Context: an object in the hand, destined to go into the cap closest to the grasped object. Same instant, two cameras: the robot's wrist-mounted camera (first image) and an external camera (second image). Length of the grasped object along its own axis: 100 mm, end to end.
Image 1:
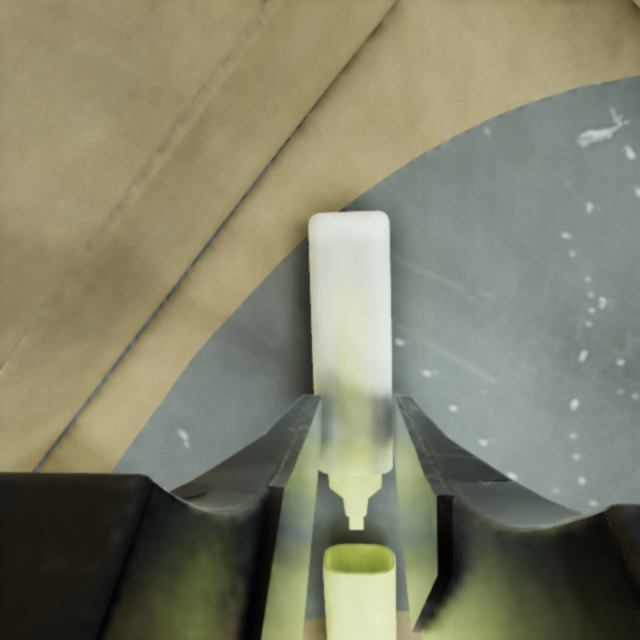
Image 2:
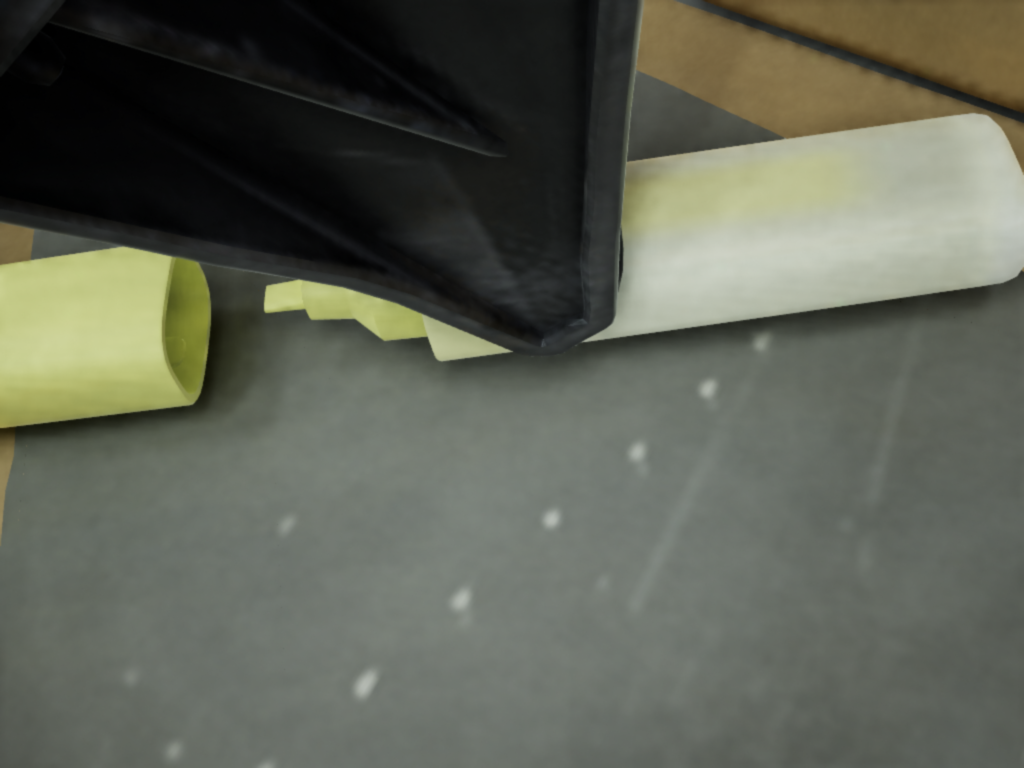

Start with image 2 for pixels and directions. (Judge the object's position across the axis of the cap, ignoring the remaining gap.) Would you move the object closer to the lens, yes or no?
No
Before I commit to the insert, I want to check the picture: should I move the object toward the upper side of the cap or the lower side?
Move it toward the lower side in the picture.
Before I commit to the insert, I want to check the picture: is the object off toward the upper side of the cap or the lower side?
It's off toward the upper side in the picture.
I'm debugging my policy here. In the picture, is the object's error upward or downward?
Upward
